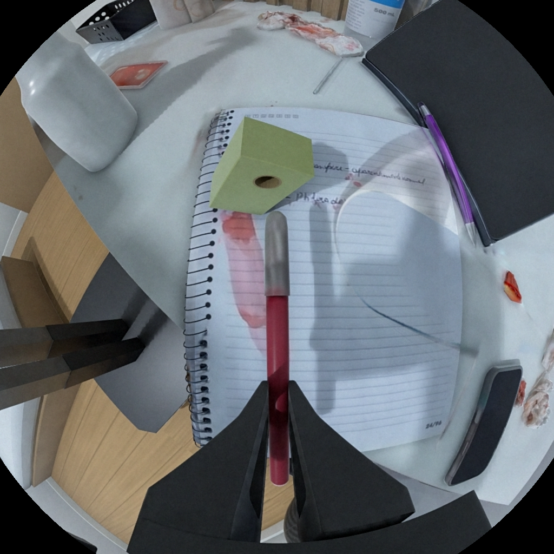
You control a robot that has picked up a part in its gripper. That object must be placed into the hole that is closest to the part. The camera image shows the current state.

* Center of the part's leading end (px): [276, 212]
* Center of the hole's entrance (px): [267, 182]
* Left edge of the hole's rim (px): [254, 182]
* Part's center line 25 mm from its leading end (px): [276, 262]
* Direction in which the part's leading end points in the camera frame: [-0.01, -0.99, 0.13]
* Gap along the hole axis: 13.9 mm
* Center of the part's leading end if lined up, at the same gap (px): [266, 208]
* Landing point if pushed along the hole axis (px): [276, 187]
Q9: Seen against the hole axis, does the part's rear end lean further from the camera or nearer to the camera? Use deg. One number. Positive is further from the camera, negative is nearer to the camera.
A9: -2.1
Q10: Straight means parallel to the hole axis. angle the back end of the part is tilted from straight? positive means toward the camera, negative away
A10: +2.1°
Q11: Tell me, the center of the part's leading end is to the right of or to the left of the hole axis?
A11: Right
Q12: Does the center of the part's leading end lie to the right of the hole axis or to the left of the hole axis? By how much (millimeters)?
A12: 4.4 mm right
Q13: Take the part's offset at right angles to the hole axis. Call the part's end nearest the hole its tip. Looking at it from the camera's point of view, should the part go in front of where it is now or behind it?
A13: front
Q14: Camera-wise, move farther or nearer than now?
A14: Nearer
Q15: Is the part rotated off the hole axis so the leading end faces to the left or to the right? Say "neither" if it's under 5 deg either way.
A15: neither
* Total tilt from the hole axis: 2.2 deg
